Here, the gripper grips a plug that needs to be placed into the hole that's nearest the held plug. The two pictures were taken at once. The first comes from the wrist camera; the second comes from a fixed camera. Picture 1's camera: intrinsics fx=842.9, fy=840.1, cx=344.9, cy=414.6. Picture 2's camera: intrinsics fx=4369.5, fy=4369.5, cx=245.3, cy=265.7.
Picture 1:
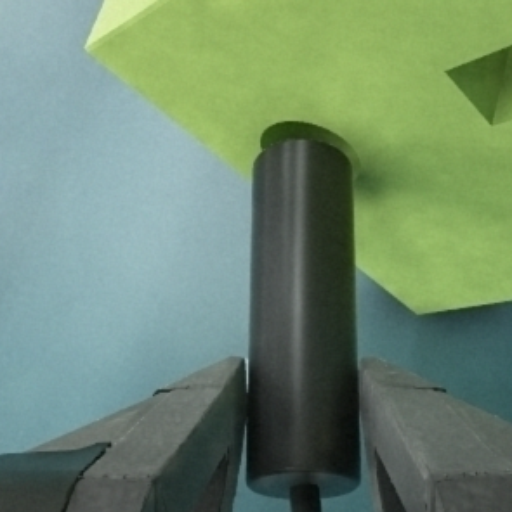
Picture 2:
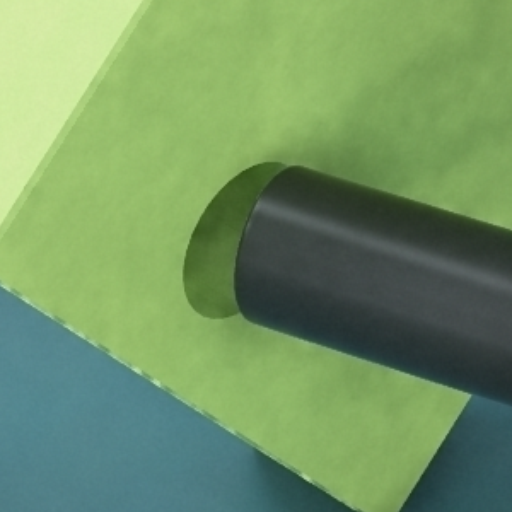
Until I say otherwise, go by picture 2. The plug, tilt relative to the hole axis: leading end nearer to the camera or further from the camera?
Nearer
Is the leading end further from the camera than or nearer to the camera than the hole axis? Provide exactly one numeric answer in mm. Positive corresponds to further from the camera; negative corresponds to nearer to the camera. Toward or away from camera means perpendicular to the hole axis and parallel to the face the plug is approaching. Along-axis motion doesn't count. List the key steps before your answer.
Picture 2: leading end at x=271, y=242, hole at x=245, y=240
Picture 1: leading end at x=302, y=168, hole at x=310, y=156
Let g be the gap along the axis, d the offset away from picture 2's camera, and s the offset downward in picture 2
s ≈ -1.6 mm
In picture 2 it looks 3.2 mm out along the axis: 0.82 g + 0.57 d = 3.2
In picture 1 it looks -0.7 mm across the axis (right is positive): 0.84 d - 0.55 s = -0.7
Solving: g = 5.2 mm, d = -1.9 mm
So: -1.9
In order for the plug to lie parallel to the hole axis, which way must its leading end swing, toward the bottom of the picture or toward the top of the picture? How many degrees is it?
12° up
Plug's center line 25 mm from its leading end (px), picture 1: x=303, y=269
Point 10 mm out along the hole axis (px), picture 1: x=298, y=193
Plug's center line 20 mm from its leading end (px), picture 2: x=404, y=284
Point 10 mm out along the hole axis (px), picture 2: x=298, y=272
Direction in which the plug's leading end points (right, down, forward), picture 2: [-0.87, -0.28, 0.41]
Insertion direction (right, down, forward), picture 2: [-0.71, -0.42, 0.57]
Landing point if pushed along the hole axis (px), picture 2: x=243, y=226
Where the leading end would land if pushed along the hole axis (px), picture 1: x=308, y=149
